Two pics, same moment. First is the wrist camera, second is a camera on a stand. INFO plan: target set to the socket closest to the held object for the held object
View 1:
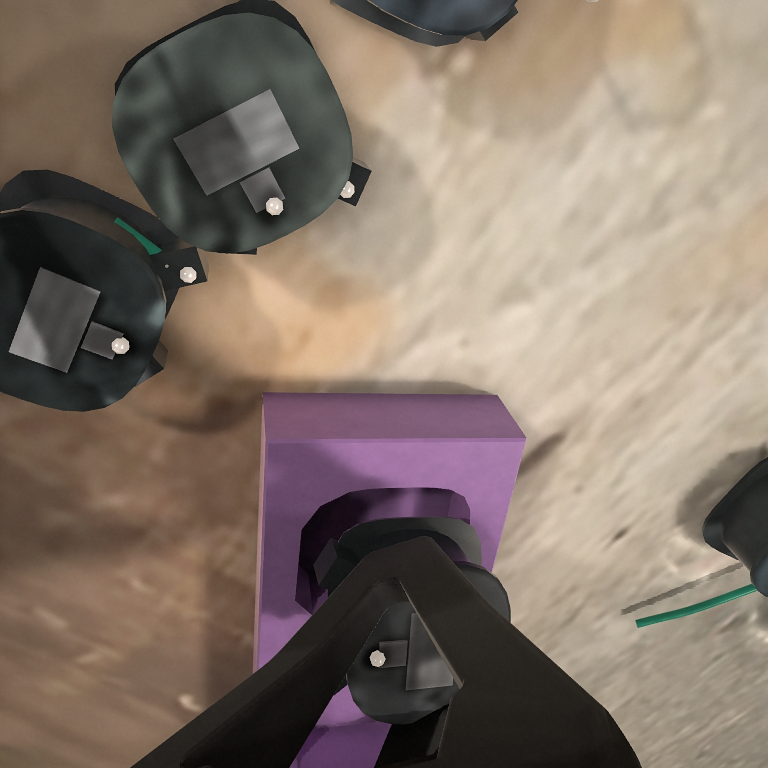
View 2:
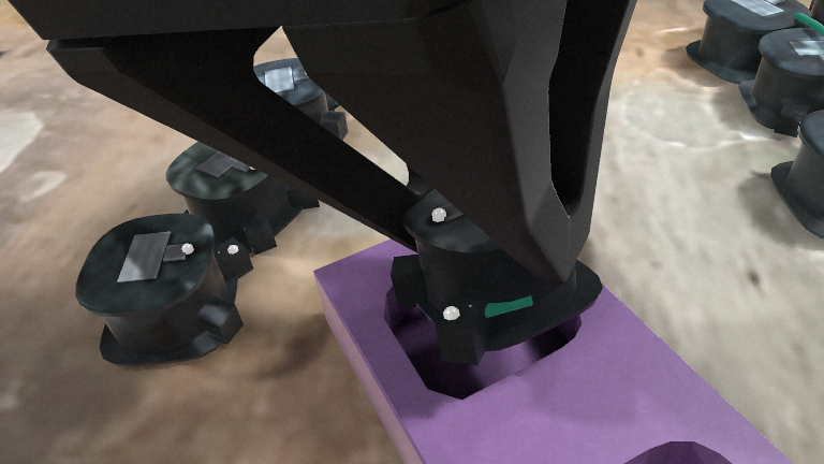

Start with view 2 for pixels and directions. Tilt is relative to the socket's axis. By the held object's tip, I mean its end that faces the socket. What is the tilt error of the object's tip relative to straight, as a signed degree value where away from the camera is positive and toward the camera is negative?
-13°
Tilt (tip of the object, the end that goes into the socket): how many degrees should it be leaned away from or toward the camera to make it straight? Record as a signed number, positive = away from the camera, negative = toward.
13°
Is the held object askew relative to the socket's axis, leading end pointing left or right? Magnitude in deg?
7° right
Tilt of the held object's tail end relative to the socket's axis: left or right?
Left
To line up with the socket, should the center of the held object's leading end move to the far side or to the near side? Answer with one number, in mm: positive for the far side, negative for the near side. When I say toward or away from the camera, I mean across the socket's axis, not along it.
2.3
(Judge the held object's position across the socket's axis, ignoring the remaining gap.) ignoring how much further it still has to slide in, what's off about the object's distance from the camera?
it's too close
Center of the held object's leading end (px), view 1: [396, 591]
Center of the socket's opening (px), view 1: [383, 553]
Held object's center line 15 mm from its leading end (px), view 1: [414, 631]
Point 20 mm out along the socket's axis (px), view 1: [402, 622]
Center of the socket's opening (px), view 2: [476, 306]
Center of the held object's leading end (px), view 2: [492, 290]
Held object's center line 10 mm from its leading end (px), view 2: [486, 250]
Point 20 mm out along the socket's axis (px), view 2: [475, 241]
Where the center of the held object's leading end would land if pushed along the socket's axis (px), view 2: [492, 315]
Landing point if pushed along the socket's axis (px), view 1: [389, 565]
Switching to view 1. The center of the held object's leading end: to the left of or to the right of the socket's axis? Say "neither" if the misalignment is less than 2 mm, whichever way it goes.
neither
